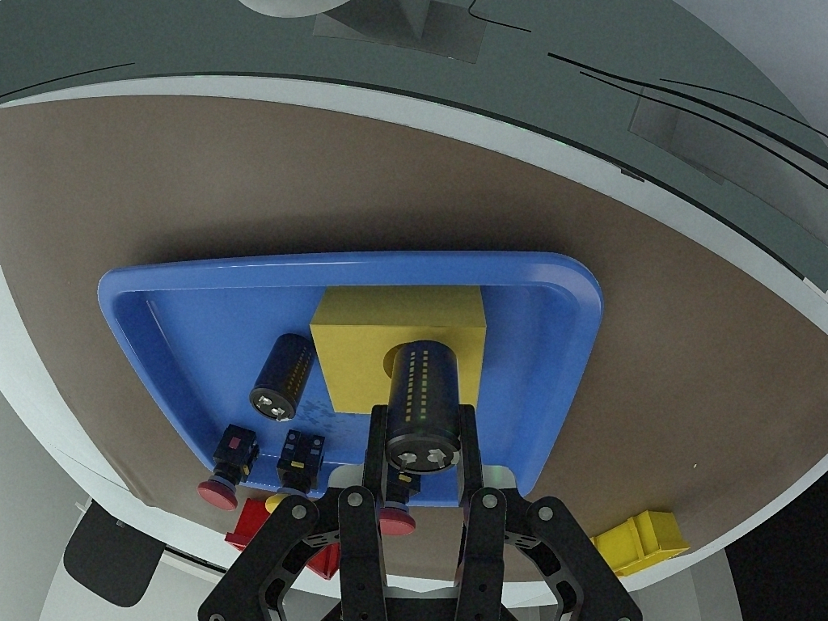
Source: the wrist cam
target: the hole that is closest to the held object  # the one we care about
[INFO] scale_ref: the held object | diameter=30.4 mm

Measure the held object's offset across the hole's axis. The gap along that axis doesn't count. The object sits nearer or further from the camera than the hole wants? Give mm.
Nearer, 15.1 mm.
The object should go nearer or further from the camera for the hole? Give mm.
Further, 15.1 mm.
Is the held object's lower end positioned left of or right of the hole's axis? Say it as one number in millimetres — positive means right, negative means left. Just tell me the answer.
5.5
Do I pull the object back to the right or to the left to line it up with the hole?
left
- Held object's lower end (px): (425, 362)
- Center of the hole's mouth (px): (414, 366)
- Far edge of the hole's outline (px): (413, 387)
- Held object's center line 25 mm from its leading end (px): (424, 403)
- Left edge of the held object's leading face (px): (394, 360)
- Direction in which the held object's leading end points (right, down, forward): [0.05, -0.59, 0.81]
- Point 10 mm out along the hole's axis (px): (413, 380)
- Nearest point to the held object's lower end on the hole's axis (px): (413, 383)
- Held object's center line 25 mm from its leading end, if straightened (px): (423, 403)
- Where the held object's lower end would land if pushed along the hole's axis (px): (426, 345)
